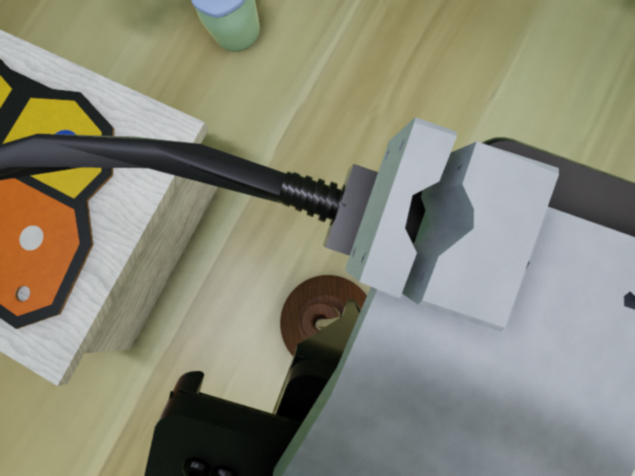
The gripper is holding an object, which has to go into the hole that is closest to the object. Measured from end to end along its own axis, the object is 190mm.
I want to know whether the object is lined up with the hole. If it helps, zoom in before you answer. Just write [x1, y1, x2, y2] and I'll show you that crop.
[260, 270, 360, 370]
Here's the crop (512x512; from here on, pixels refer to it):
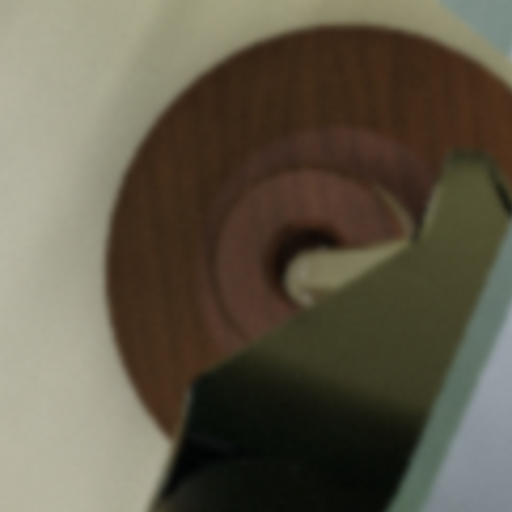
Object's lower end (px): (310, 279)
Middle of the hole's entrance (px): (307, 263)
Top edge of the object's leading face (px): (310, 252)
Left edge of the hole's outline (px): (268, 263)
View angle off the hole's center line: 5.9°
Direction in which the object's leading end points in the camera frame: [-0.12, 0.18, 0.98]
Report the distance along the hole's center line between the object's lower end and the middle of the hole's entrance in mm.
Can't tell exactly when looking along the axis: about 0 to 22 mm. A look from the side would settle it.
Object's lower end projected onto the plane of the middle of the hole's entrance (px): (311, 279)
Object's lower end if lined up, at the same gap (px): (306, 263)
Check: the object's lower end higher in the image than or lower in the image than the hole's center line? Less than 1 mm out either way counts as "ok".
Lower
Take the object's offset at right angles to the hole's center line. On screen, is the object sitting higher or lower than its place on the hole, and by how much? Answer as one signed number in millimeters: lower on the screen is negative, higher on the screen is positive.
-2.0 mm
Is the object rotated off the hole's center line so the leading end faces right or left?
Left
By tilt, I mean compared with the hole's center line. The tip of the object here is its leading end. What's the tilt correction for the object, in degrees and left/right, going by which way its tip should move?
12.8° right
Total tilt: 12.8°
